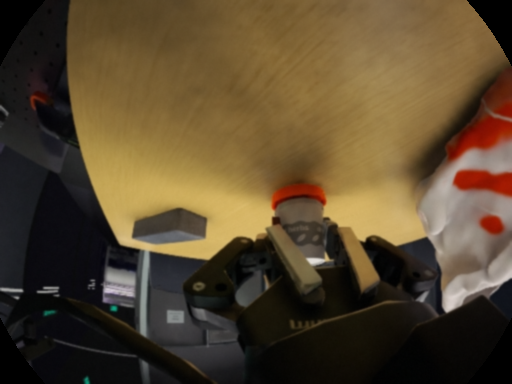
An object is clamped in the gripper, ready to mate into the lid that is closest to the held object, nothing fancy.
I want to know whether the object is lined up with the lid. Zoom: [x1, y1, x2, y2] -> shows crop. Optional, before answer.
[230, 180, 330, 280]
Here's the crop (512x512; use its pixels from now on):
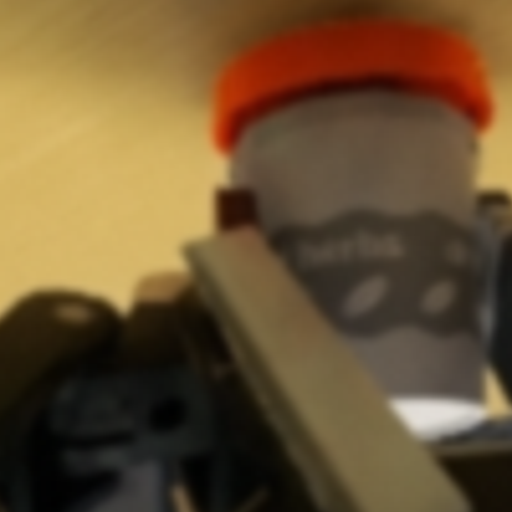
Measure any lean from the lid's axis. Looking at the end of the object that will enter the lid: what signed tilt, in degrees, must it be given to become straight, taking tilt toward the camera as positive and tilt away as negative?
7°
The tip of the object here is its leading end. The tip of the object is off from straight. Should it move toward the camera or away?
toward
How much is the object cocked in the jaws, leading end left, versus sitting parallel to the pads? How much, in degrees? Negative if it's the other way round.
+1
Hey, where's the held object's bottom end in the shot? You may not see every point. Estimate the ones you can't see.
(354, 155)
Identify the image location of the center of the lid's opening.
(354, 132)
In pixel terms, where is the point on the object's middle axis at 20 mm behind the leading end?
(363, 258)
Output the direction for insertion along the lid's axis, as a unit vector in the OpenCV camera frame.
[0.00, -0.90, 0.44]
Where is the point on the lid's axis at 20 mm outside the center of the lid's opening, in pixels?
(363, 238)
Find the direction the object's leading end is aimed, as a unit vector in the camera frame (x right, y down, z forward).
[0.02, -0.84, 0.54]
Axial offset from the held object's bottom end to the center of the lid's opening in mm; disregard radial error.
4.3 mm
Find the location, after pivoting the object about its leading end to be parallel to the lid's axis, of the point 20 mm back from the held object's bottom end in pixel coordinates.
(363, 263)
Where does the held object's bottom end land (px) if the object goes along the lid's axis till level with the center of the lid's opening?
(352, 132)
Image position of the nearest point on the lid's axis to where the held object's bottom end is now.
(356, 154)
